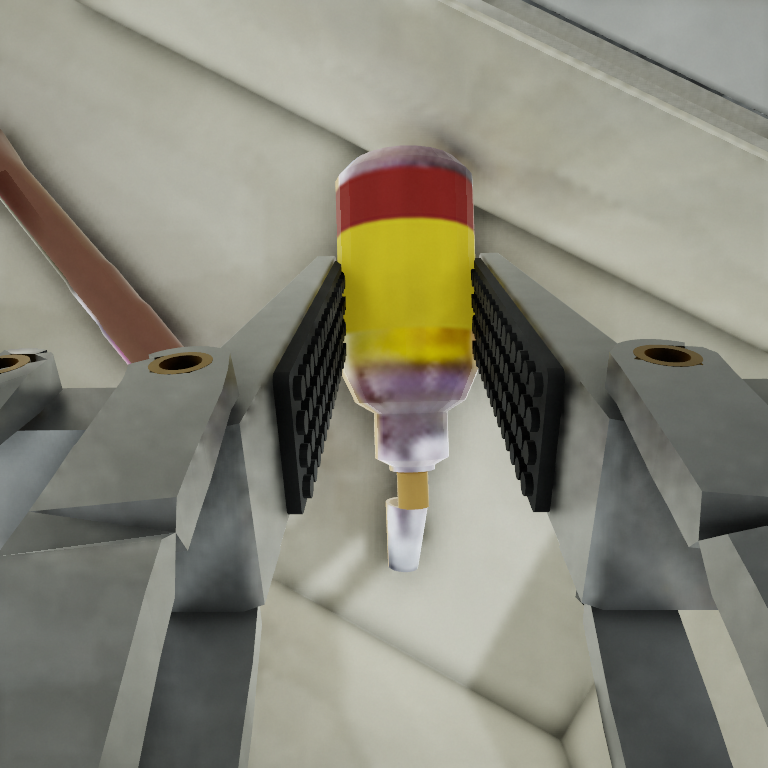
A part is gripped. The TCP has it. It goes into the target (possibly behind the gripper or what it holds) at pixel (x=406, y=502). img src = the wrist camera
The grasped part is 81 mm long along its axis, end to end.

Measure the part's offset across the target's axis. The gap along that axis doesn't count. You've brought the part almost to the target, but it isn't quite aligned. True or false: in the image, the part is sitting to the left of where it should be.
False

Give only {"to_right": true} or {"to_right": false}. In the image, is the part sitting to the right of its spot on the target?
{"to_right": true}

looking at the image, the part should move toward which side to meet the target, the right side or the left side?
the left side

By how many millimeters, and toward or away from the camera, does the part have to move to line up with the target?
8 mm away from the camera.

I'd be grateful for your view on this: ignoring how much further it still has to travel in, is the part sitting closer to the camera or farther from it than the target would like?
closer

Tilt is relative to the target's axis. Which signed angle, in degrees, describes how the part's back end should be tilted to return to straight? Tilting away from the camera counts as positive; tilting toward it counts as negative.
-4.8°

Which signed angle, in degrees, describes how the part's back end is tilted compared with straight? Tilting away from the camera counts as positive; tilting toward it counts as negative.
+4.8°

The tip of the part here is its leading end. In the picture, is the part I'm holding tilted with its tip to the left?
No

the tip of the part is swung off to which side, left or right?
right

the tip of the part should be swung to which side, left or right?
left
